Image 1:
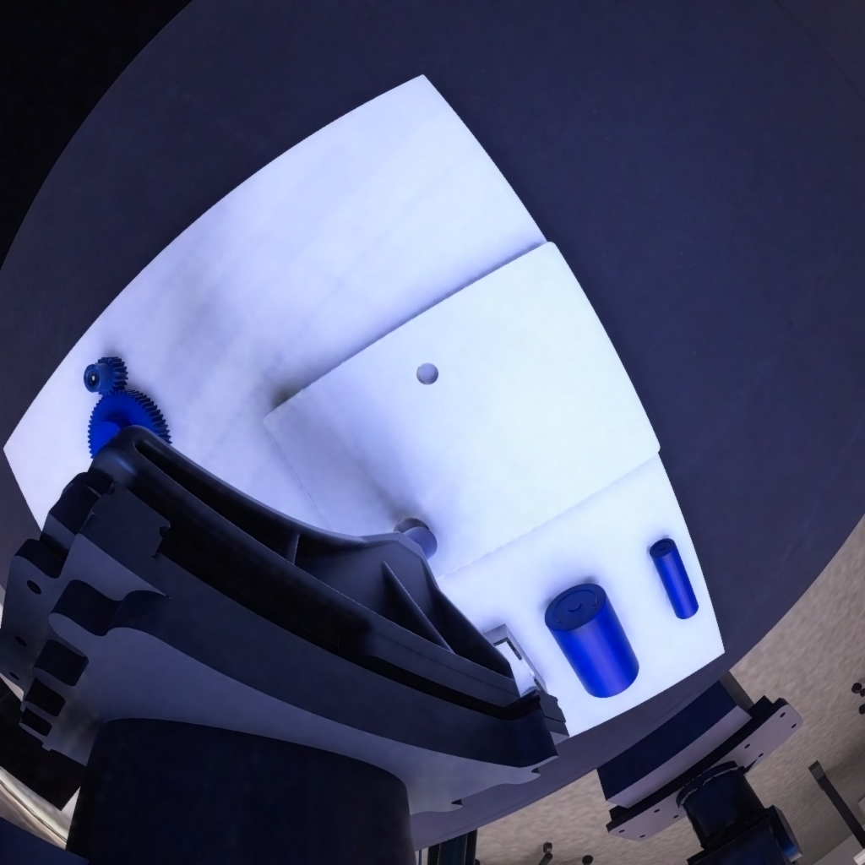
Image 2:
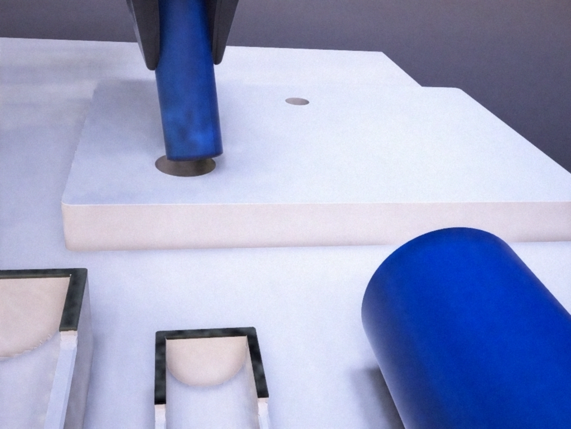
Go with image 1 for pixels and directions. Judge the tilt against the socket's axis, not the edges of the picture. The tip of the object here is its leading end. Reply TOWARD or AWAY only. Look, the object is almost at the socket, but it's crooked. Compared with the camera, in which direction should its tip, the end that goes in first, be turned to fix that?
TOWARD
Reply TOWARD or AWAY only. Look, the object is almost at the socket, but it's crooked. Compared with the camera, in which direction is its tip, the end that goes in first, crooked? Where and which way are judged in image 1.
AWAY
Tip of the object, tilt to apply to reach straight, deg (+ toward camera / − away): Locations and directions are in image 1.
8°
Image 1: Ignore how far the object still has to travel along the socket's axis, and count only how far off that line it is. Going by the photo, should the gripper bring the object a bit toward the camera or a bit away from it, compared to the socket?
A bit toward the camera, 1.3 mm.
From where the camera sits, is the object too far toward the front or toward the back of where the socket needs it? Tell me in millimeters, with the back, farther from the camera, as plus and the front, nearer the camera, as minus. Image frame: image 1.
+1.3 mm
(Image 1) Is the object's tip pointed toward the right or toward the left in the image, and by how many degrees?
Toward the right, 16°
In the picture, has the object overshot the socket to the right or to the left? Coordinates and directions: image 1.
It has overshot to the right.
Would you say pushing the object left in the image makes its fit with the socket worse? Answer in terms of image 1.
No
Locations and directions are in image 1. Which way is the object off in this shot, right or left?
It's off to the right.
